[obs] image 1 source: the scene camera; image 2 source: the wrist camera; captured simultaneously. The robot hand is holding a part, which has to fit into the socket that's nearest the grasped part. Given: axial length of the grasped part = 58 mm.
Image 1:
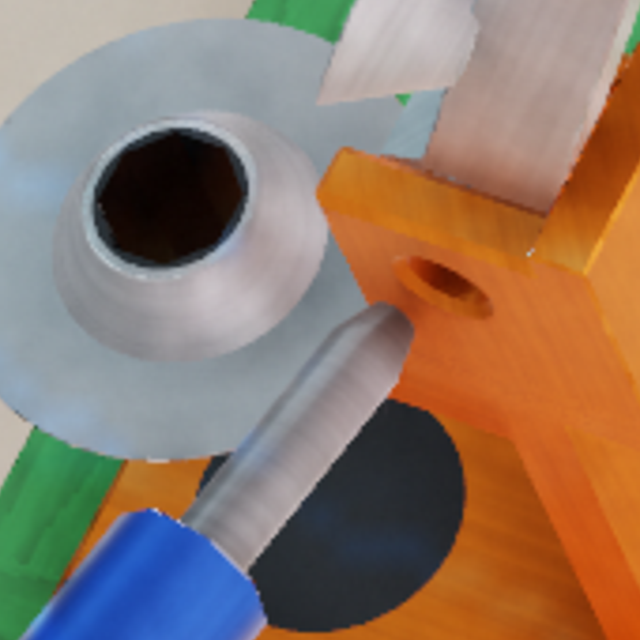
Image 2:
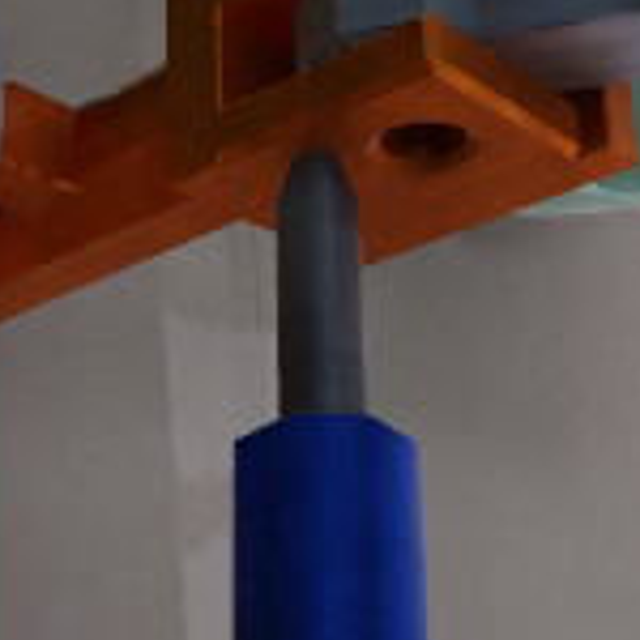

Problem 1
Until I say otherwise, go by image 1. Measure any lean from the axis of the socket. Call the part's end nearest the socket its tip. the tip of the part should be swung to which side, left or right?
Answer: left
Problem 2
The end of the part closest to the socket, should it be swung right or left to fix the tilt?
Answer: It should be swung left.
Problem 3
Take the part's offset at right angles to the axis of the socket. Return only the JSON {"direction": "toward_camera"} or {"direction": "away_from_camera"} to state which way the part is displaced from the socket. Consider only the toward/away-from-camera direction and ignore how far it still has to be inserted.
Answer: {"direction": "away_from_camera"}
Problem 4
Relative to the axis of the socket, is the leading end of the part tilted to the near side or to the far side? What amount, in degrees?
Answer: 3° to the far side
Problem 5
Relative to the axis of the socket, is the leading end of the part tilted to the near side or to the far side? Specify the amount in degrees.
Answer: 3° to the far side
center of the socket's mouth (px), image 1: (442, 285)
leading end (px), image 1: (396, 316)
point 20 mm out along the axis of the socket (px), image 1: (322, 525)
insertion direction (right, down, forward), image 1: [0.42, -0.84, 0.34]
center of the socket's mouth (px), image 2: (423, 147)
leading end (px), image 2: (315, 163)
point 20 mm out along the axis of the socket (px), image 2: (439, 405)
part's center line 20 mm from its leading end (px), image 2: (322, 398)
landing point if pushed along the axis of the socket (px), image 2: (315, 151)
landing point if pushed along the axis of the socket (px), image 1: (402, 305)
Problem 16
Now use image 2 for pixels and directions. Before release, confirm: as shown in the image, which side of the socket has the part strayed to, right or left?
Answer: Left
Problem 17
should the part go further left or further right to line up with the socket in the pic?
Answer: further right
